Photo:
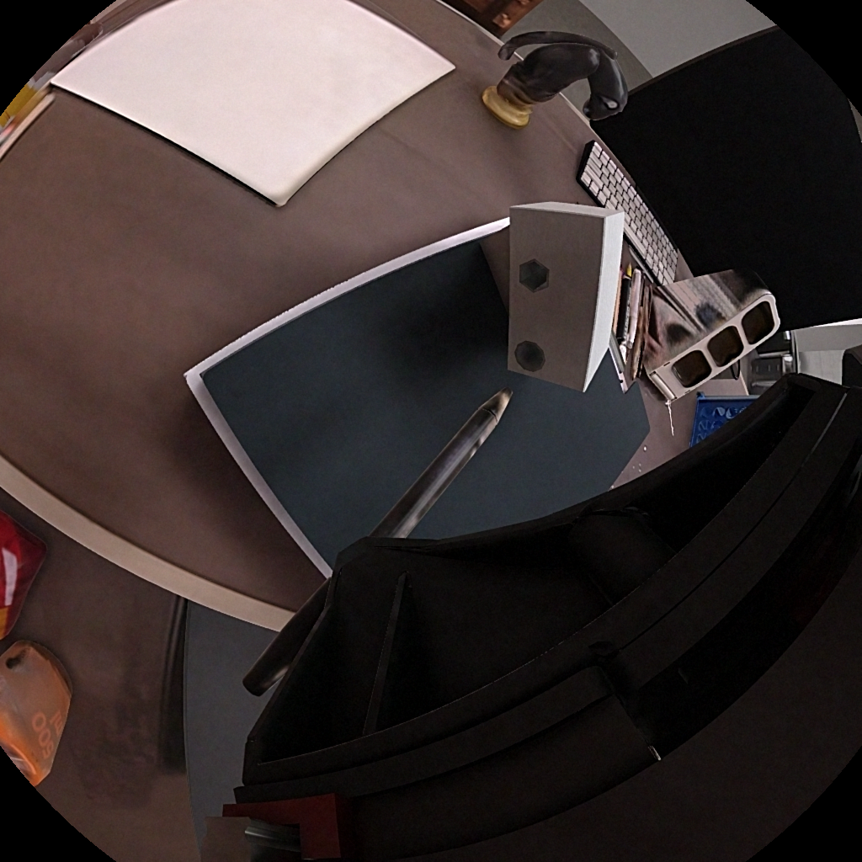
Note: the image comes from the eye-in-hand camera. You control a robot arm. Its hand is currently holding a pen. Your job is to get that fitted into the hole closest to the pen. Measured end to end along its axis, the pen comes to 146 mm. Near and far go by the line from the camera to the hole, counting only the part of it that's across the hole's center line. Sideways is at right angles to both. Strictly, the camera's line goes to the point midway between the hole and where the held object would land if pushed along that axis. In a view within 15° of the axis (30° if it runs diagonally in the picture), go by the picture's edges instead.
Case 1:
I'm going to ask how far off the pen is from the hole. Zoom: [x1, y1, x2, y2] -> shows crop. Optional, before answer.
[440, 330, 580, 470]
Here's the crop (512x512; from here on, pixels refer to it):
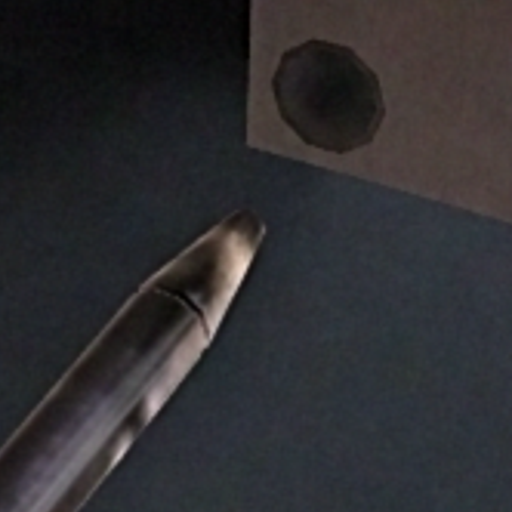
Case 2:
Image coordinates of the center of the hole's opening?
[327, 97]
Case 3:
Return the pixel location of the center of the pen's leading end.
[250, 222]
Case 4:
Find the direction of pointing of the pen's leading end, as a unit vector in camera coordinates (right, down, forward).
[0.60, -0.65, 0.46]
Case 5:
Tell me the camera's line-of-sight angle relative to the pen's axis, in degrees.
50 degrees
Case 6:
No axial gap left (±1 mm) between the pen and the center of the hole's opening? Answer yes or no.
no
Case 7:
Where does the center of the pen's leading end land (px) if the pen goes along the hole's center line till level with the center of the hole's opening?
[347, 114]
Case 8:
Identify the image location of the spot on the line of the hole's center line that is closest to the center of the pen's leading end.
[228, 202]
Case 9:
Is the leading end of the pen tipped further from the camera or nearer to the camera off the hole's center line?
nearer
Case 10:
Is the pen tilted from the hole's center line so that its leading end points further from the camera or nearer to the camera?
nearer
